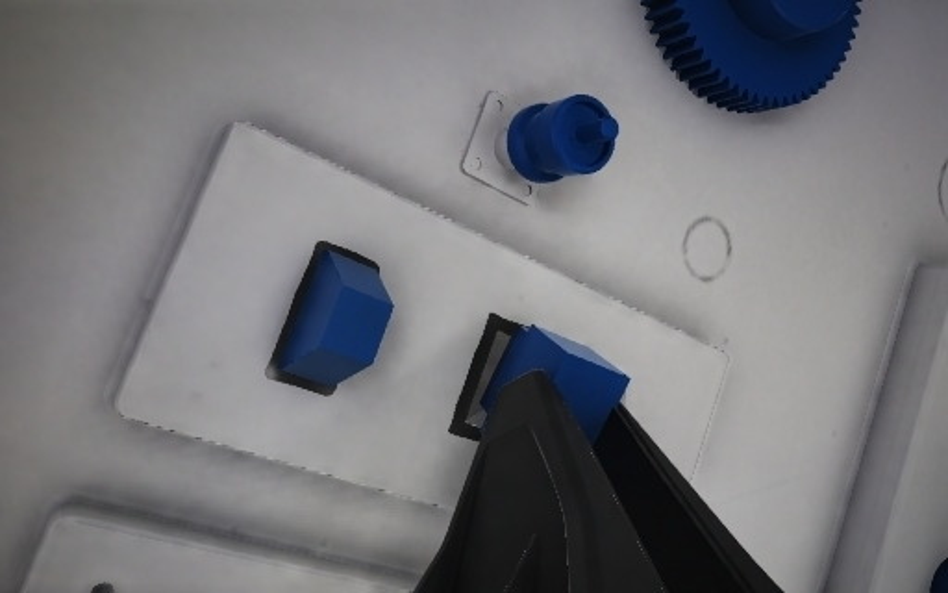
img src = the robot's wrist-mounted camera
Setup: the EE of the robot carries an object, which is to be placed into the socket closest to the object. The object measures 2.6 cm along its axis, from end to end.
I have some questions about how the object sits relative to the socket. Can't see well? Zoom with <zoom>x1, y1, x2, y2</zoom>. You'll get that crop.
<zoom>410, 260, 610, 460</zoom>
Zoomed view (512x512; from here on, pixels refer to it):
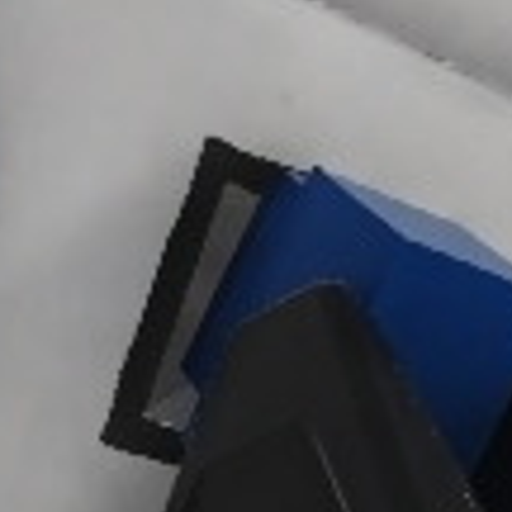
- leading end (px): (273, 284)
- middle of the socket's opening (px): (239, 318)
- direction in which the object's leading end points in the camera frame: [-0.27, -0.24, 0.93]
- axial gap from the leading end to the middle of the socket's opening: 0.0028 m
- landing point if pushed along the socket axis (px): (254, 279)

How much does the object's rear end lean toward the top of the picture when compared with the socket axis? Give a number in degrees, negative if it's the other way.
-14

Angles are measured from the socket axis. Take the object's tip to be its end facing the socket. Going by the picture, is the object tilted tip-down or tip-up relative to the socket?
tip-up

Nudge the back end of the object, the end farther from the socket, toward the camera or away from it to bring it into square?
Away from it

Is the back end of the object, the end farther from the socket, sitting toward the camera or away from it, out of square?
Toward the camera

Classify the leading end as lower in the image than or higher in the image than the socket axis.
higher

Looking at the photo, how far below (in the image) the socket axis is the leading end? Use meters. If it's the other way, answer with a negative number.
-0.0031
